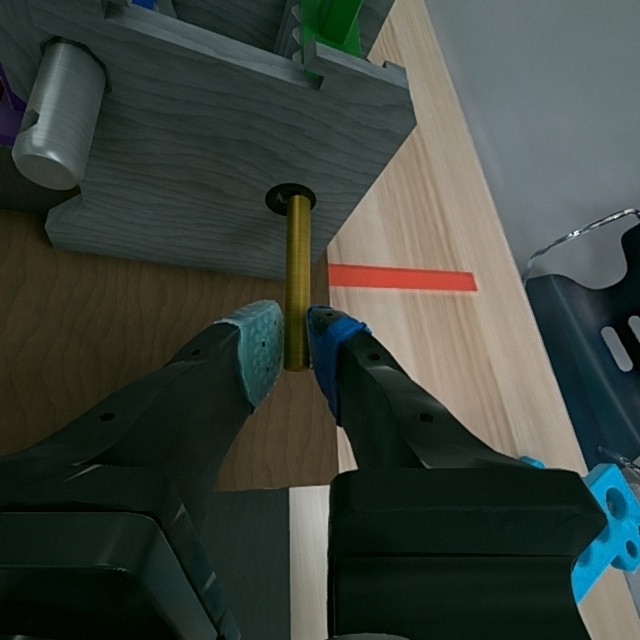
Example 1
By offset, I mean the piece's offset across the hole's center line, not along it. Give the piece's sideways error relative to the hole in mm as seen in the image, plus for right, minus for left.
+2.7 mm

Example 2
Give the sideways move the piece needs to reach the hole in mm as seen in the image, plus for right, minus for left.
-2.7 mm

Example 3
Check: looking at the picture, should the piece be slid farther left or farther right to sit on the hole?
Farther left

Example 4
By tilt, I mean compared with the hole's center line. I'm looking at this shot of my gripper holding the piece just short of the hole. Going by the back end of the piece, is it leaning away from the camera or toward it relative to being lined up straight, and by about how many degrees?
Away from the camera, 3°
